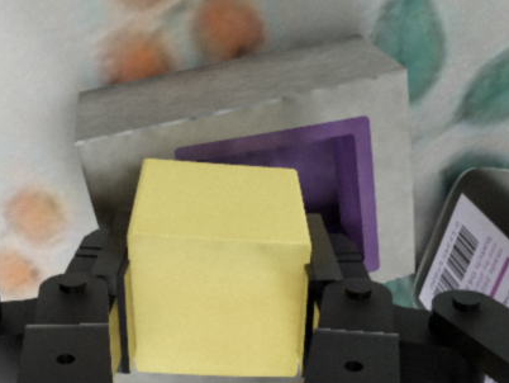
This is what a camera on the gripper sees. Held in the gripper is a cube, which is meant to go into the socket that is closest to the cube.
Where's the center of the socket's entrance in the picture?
x=286, y=216

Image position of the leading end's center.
x=220, y=229

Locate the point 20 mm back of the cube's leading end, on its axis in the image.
x=218, y=275

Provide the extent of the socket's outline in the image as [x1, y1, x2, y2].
[194, 125, 364, 297]

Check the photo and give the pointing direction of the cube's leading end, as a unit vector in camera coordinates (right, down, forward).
[-0.01, -0.29, 0.96]

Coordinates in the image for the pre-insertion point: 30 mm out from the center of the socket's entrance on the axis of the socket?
x=321, y=284

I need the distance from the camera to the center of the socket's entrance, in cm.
17.1 cm

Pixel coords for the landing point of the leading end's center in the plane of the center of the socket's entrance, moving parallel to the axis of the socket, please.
x=217, y=220

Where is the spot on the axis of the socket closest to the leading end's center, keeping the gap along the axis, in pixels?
x=290, y=224

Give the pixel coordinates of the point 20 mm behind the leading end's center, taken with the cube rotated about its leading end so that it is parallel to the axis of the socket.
x=235, y=276

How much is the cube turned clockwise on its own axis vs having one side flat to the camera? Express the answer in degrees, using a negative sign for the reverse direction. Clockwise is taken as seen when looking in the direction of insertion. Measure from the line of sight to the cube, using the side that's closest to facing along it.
-2

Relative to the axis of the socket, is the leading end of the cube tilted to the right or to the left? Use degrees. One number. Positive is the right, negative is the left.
10

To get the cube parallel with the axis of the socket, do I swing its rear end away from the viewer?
Yes

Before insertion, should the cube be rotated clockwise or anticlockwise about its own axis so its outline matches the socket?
Anticlockwise

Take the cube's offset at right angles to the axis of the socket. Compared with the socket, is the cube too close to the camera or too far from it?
Too close

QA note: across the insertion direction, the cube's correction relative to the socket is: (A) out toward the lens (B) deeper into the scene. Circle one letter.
B
